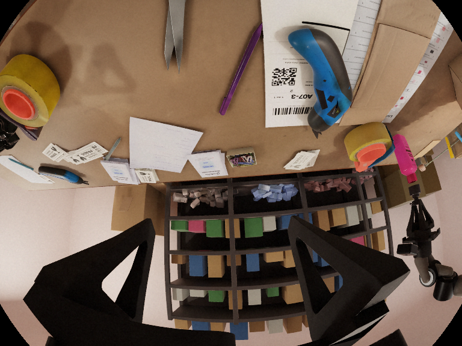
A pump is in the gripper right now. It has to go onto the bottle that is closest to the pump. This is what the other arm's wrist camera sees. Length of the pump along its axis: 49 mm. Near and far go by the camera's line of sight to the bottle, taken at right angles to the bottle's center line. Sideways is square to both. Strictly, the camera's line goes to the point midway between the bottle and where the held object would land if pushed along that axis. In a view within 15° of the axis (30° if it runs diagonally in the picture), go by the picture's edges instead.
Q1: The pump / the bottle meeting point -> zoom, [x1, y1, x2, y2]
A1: [360, 150, 460, 250]
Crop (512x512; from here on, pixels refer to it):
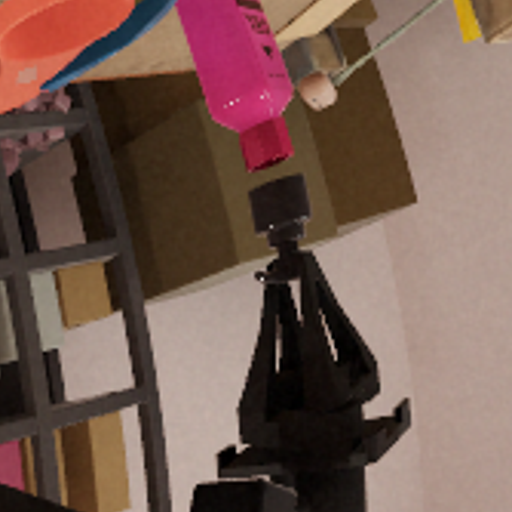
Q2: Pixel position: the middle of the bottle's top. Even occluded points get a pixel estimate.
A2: [270, 163]
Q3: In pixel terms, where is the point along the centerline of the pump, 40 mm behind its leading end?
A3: [290, 262]
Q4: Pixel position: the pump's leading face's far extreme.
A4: [277, 188]
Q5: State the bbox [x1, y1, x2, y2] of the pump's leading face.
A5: [247, 174, 304, 194]
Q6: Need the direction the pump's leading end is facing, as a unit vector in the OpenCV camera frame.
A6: [0.01, -0.94, 0.34]
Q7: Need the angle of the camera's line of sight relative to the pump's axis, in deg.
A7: 82°
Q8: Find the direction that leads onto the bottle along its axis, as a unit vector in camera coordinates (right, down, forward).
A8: [-0.04, -0.93, 0.38]
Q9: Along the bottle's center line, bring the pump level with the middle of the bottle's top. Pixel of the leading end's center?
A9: [270, 163]
